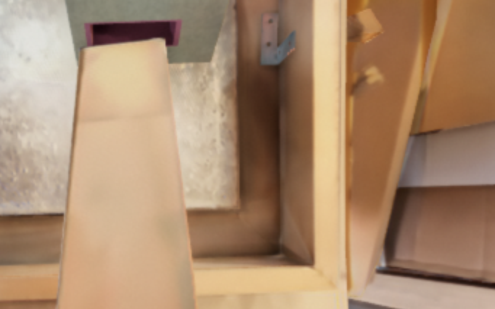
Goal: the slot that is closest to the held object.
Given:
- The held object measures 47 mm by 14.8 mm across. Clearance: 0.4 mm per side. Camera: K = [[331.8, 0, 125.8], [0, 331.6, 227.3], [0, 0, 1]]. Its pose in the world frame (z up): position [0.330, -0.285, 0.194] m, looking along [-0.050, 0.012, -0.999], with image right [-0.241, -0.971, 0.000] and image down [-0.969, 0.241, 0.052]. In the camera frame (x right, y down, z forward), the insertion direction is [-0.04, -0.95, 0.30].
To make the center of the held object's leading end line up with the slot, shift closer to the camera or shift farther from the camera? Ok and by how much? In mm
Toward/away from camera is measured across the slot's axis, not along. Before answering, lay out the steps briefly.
Leading end at [123, 54], slot at [133, 34]
Gap along the axis ≈ 12.2 mm
Pushed straight in, it lands at [122, 37]
Its miss has a component of 2.2 px farther from the camera
Scale that way ≈ 1.48 px/mm
Offset = 2.2 / 1.48 = 1.5 mm
So: Closer, 1.5 mm
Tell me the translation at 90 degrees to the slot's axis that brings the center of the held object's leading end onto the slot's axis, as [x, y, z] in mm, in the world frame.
[-0.7, -6.2, 1.6]
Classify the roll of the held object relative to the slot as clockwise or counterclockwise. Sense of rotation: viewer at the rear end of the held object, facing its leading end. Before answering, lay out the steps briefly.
Across its leading end, its midline runs from [82, 59] to [164, 49]
Matched to the slot, that would run from [81, 55] to [164, 53]
So it's rolled about 5° counterclockwise
So: Counterclockwise
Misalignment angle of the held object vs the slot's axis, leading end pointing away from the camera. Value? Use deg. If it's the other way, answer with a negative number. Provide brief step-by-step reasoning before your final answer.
If it were straight, the held object would be seen about 45° from end-on
It's seen about 30° from end-on
Its rear end leans 45 - 30 = 15° closer to the camera, so its leading end points farther from the camera
So: 15
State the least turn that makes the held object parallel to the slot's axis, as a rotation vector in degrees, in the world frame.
[-3, -15, 0]
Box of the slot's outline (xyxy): [89, 21, 176, 47]
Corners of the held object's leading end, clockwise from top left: [79, 46], [164, 36], [164, 62], [84, 71]
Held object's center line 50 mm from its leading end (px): [125, 112]
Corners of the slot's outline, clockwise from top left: [89, 24], [176, 21], [173, 44], [92, 47]
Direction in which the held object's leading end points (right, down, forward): [-0.03, -0.84, 0.54]
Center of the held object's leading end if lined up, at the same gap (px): [134, 51]
